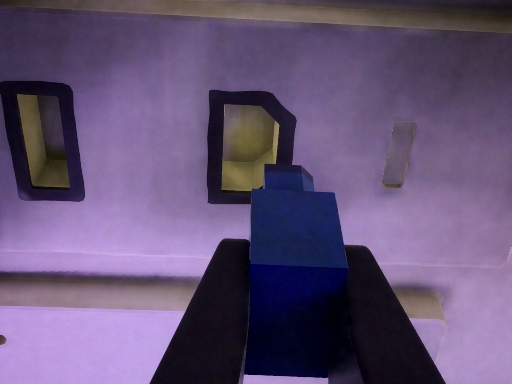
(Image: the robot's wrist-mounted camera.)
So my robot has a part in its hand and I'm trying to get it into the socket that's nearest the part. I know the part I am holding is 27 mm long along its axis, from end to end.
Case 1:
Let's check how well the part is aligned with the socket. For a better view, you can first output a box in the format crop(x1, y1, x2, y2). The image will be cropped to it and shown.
crop(150, 10, 460, 320)
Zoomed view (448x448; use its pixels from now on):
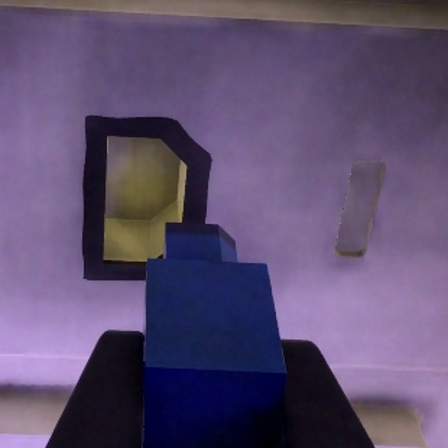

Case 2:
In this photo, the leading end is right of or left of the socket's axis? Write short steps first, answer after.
Leading end at (195, 283), socket at (144, 204)
Gap along the axis ≈ 12.8 mm
Pushed straight in, it lands at (189, 226)
Its miss has a component of 43.5 px right
Scale that way ≈ 7.88 px/mm
Offset = 43.5 / 7.88 = 5.5 mm
=> Right

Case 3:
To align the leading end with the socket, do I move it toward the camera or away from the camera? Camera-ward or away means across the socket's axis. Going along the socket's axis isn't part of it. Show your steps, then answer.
Leading end at (195, 283), socket at (144, 204)
Gap along the axis ≈ 12.8 mm
Pushed straight in, it lands at (189, 226)
Its miss has a component of 24.0 px away from the camera
Scale that way ≈ 6.79 px/mm
Offset = 24.0 / 6.79 = 3.5 mm
=> Toward

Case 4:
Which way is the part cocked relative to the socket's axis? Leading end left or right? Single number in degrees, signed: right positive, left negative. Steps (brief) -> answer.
Leading end at (195, 283)
20 mm back along its center line: (202, 404)
If it were straight, that would be at (206, 401)
The difference has a component of 5.0 px left
At about 10.32 px/mm, that's 5.0 / 10.32 = 0.5 mm
Its back end leans asin(0.5 / 20) = 1° that way, so its leading end points right
=> 1
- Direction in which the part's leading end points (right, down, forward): [0.01, -0.57, 0.82]
